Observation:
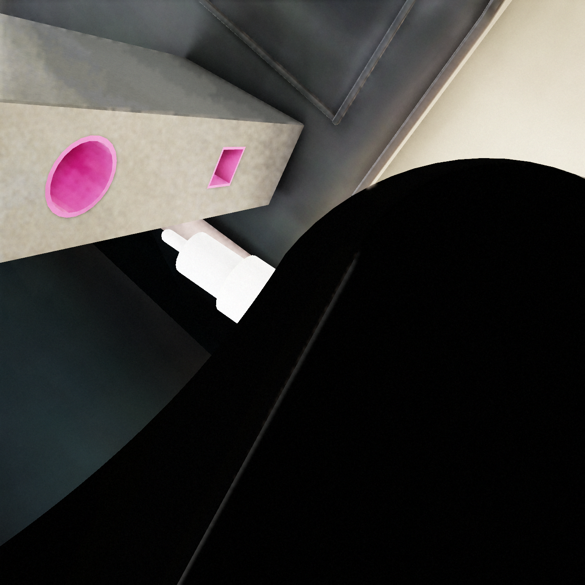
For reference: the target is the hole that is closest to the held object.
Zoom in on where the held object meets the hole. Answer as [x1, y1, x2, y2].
[0, 70, 310, 380]
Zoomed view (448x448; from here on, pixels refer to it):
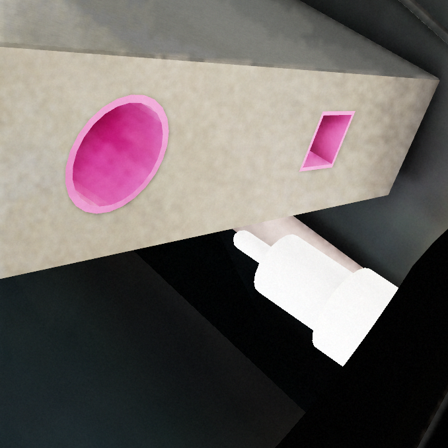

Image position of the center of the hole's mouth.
(119, 155)

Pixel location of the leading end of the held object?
(236, 235)

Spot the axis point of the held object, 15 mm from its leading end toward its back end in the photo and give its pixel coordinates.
(325, 296)

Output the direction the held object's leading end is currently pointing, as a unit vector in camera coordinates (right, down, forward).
[-0.80, -0.53, 0.26]

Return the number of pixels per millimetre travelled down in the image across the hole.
7.7

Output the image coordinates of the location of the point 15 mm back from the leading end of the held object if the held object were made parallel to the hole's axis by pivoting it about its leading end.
(327, 295)

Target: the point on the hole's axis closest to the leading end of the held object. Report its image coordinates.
(223, 224)

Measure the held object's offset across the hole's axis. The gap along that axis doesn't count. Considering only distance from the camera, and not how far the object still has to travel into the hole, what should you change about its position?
Move it closer to the camera

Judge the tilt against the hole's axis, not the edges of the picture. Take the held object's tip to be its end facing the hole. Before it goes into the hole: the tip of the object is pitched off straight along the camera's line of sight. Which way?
Away from the lens

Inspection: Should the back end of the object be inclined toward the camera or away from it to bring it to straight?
The back end should be inclined 2° away from the camera.
